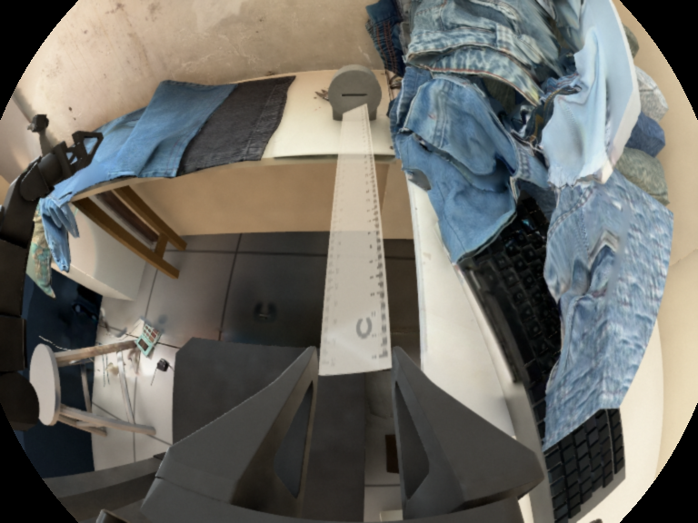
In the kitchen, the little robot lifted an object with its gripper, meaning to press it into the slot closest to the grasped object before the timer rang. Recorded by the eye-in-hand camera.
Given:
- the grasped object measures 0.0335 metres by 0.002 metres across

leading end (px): [355, 109]
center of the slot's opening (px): [354, 94]
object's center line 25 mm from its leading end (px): [355, 114]
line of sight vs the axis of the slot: 16°
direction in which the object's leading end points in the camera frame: [0.02, -0.78, 0.62]

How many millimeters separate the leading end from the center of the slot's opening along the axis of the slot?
Can't tell exactly at this size: roughly 0 to 10 mm. A closer look would settle it.

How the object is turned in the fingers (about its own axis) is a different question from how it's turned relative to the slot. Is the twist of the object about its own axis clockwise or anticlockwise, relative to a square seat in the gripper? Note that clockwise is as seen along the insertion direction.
anticlockwise

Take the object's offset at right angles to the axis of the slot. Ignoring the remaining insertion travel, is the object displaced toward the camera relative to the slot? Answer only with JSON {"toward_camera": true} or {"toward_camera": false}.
{"toward_camera": false}

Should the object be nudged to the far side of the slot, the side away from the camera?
No

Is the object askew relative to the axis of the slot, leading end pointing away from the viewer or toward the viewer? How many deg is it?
1° away

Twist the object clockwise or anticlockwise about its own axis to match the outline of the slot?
clockwise

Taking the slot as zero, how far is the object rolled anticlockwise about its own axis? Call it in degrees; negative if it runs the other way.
25

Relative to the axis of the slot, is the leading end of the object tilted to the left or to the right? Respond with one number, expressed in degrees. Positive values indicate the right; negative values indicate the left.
0
